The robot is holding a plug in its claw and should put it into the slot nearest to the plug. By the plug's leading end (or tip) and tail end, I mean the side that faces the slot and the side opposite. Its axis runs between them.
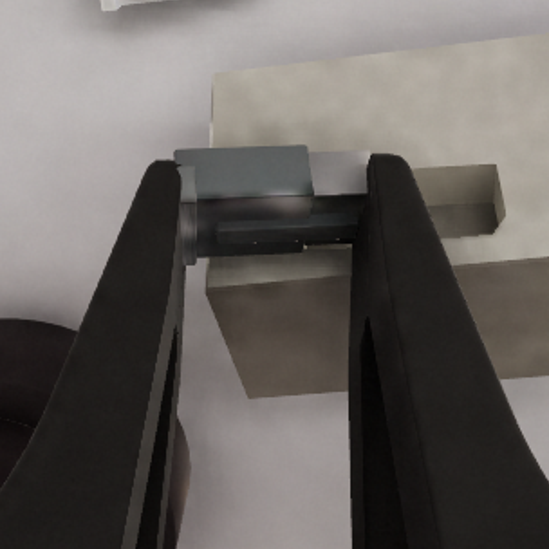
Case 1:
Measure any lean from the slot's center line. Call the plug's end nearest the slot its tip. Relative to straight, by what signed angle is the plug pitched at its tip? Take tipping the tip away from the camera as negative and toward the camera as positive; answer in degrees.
-5°

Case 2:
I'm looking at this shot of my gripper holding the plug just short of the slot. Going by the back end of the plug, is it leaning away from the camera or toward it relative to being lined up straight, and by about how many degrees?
Toward the camera, 5°

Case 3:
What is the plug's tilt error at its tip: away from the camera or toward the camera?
The tip is off by 5° away from the camera.

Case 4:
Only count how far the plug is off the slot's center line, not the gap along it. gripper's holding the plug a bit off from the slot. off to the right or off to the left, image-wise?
to the left

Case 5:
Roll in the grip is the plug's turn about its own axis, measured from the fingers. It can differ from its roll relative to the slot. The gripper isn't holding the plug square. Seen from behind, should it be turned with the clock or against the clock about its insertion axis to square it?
It should be turned with the clock.

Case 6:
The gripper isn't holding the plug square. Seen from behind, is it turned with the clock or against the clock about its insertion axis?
It's turned against the clock.

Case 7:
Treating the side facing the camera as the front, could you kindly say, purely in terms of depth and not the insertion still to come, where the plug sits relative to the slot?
In front of it

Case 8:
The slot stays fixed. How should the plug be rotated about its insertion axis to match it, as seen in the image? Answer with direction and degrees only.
clockwise 4 degrees

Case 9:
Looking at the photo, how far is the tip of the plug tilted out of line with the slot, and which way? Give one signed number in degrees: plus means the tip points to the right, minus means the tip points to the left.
-12°

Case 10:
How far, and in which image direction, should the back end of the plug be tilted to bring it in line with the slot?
12° to the left
